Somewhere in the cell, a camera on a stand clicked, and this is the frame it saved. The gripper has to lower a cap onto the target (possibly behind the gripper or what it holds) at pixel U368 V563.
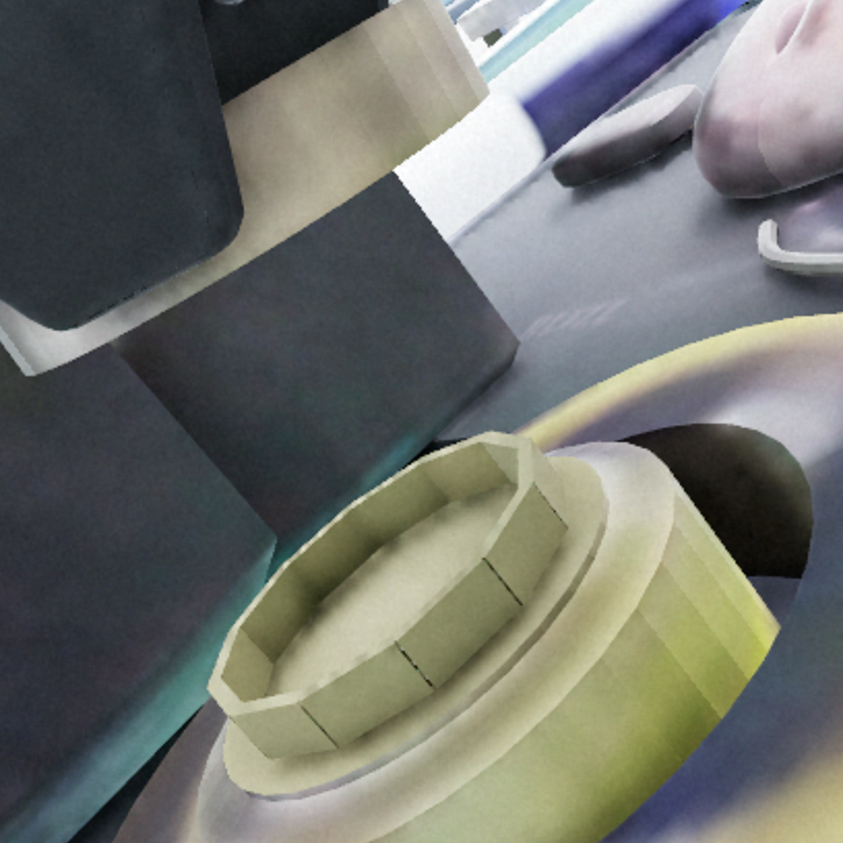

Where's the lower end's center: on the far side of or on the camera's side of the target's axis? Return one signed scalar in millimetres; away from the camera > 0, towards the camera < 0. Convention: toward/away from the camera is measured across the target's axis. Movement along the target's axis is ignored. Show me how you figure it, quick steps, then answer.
Lower end at (259, 227), target at (368, 563)
Gap along the axis ≈ 27.6 mm
Pushed straight on, it lands at (473, 499)
Its miss has a component of 16.9 px towards the camera
Scale that way ≈ 4.0 px/mm
Offset = 16.9 / 4.0 = 4.2 mm
Answer: -4.2
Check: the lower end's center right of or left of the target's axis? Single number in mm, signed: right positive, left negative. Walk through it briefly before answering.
Lower end at (259, 227), target at (368, 563)
Gap along the axis ≈ 27.6 mm
Pushed straight on, it lands at (473, 499)
Its miss has a component of 121.4 px right
Scale that way ≈ 12.09 px/mm
Offset = 121.4 / 12.09 = 10.0 mm
Answer: 10.0
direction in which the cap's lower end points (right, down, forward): [0.49, 0.81, 0.30]
